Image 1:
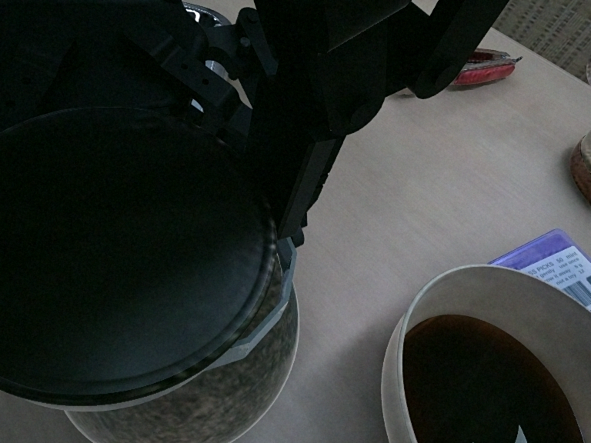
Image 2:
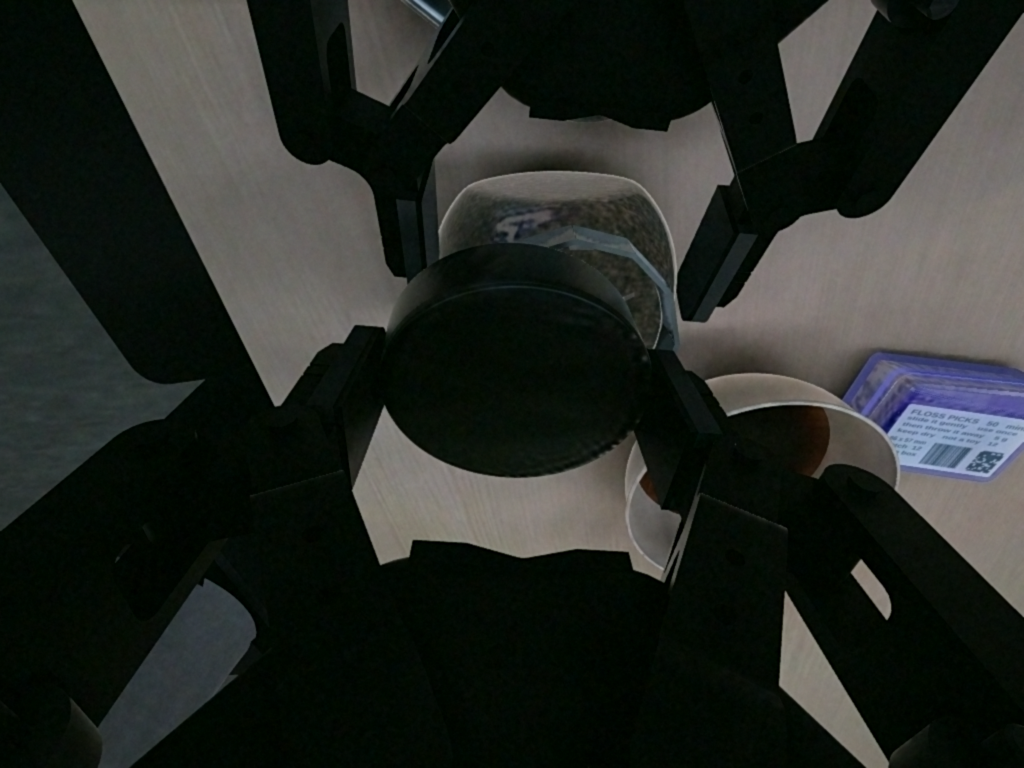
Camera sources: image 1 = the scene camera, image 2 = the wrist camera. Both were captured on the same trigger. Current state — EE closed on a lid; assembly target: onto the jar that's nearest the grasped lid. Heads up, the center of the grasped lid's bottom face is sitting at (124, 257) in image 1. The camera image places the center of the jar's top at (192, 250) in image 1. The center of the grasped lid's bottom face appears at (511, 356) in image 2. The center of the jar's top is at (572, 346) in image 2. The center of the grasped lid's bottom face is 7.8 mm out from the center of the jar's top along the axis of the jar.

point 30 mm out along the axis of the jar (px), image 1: (192, 179)
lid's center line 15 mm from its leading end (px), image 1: (118, 231)
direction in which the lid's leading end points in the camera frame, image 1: [-0.32, 0.45, 0.84]
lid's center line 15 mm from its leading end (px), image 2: (510, 394)
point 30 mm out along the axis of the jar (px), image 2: (582, 407)
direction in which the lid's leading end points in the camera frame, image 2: [0.02, -0.68, 0.73]
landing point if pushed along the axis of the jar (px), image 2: (511, 342)
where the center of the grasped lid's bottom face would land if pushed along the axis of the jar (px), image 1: (128, 272)

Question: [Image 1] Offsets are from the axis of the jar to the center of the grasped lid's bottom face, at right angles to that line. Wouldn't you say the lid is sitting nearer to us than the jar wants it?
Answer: Yes

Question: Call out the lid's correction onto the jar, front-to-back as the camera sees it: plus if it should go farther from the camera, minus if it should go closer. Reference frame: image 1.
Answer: +3.9 mm

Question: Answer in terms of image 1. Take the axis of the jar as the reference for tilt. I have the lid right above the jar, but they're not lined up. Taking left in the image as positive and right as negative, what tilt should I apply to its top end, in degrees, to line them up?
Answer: 3.0°

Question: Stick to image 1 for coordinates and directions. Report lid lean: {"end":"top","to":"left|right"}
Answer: {"end":"top","to":"right"}

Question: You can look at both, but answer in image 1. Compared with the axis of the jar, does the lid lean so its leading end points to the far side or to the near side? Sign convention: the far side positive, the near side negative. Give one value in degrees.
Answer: +9.3
